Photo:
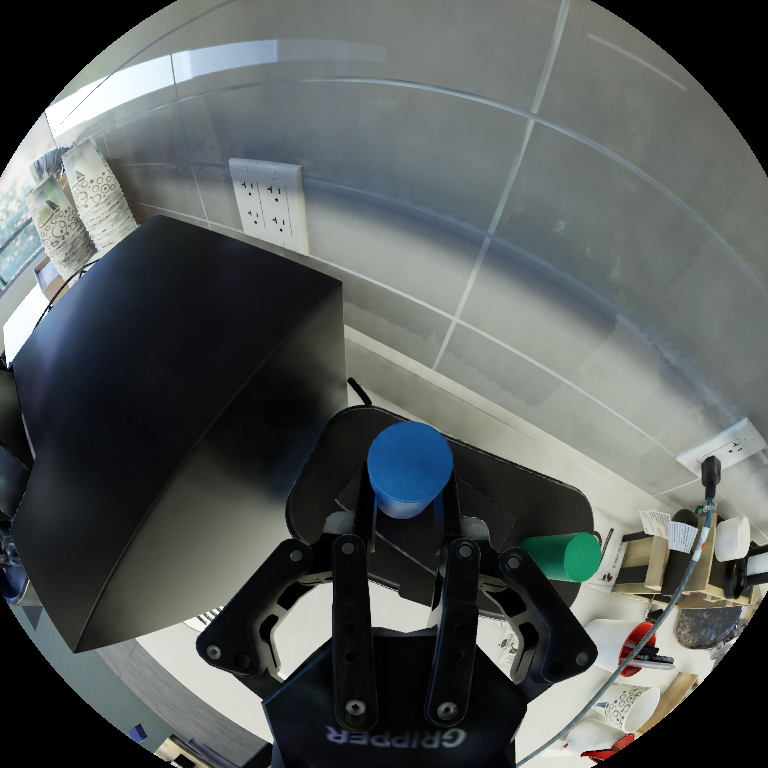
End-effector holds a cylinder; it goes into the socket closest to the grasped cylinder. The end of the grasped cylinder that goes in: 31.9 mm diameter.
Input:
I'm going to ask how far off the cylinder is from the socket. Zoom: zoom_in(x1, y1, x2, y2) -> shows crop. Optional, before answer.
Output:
zoom_in(330, 440, 460, 570)
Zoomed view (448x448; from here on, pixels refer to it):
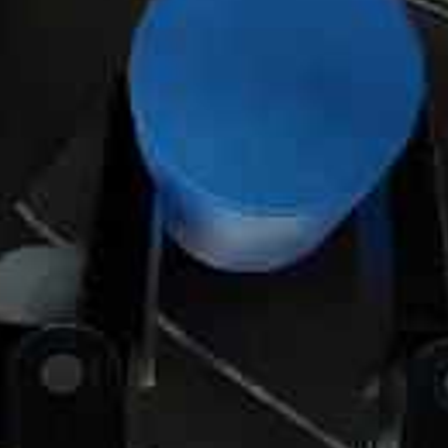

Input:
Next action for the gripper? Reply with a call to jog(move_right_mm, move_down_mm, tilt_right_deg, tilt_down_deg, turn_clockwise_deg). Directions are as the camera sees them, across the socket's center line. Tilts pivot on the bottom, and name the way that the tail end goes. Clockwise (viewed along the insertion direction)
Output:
jog(-2.3, -0.6, 5, 2, 0)
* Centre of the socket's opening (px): [230, 179]
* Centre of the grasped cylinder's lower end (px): [249, 176]
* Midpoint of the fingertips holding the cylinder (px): [258, 119]
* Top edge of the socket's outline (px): [229, 81]
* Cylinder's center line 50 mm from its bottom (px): [271, 100]
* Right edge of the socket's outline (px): [330, 178]
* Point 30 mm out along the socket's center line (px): [256, 147]
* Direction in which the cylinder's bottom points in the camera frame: [0.01, 0.51, 0.86]

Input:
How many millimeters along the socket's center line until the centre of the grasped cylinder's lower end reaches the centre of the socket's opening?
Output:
Unclear from nearly end-on: roughly 0 to 18 mm. A look from the side would help.
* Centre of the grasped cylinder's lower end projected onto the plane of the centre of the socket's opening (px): [244, 182]
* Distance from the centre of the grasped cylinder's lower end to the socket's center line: 2.4 mm
